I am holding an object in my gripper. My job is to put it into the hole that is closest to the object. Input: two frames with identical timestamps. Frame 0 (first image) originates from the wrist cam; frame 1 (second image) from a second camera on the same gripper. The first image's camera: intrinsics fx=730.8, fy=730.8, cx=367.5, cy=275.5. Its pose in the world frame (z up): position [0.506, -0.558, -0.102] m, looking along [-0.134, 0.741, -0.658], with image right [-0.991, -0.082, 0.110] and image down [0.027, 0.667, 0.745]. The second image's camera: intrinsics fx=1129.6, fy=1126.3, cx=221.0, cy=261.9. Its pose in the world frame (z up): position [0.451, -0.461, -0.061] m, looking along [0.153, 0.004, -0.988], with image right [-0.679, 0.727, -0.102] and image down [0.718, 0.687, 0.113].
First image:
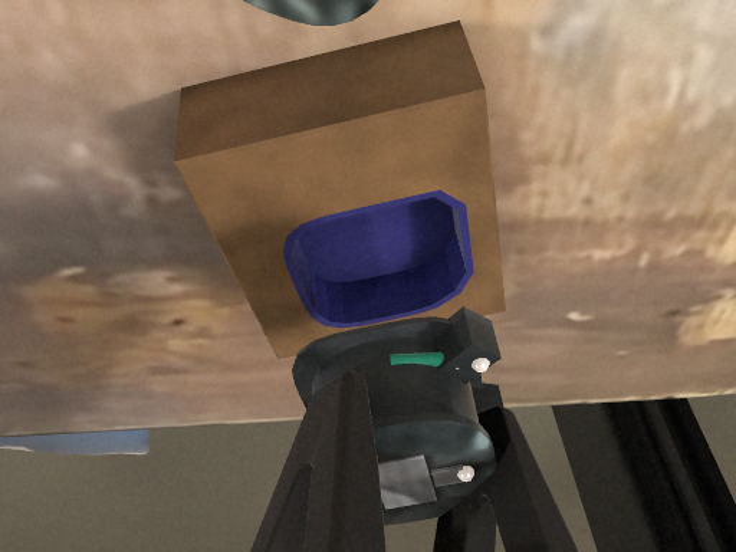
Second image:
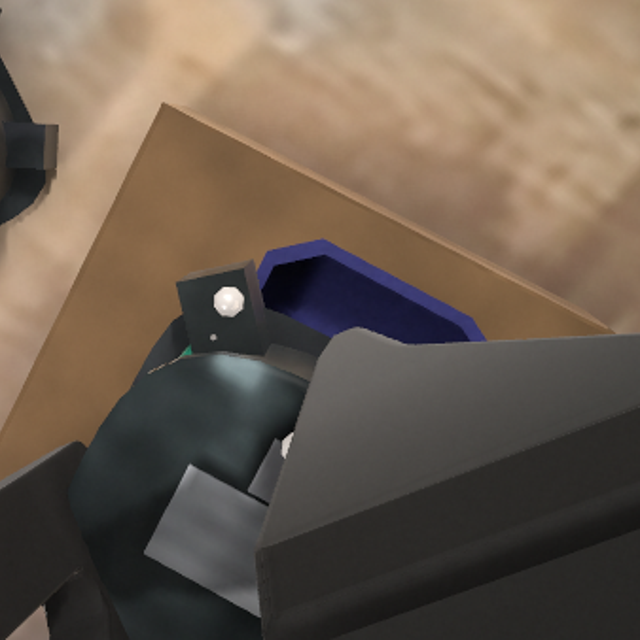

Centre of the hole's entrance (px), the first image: (382, 267)
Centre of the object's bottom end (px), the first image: (399, 380)
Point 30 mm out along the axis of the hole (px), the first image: (400, 374)
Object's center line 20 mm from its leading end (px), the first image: (412, 474)
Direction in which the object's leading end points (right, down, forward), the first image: [-0.09, -0.72, 0.69]
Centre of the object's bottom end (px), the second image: (278, 468)
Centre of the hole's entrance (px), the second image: (343, 419)
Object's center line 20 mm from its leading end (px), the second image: (257, 531)
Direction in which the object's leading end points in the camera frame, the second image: [0.15, -0.11, 0.98]
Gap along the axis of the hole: 36.6 mm
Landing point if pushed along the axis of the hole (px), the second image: (292, 391)
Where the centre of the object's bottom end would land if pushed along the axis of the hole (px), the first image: (376, 244)
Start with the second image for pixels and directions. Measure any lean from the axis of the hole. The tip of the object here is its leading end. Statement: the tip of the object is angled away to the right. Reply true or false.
true
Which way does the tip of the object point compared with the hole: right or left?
Right
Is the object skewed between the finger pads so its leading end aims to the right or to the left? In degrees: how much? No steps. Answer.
0 deg
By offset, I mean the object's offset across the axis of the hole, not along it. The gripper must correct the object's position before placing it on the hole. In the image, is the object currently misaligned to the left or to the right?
To the left
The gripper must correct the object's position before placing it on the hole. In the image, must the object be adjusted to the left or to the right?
To the right
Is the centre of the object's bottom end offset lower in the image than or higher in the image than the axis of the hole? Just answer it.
Higher
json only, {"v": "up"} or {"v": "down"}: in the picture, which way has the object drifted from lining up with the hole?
{"v": "up"}
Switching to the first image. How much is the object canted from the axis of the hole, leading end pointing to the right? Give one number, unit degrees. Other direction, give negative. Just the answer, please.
1
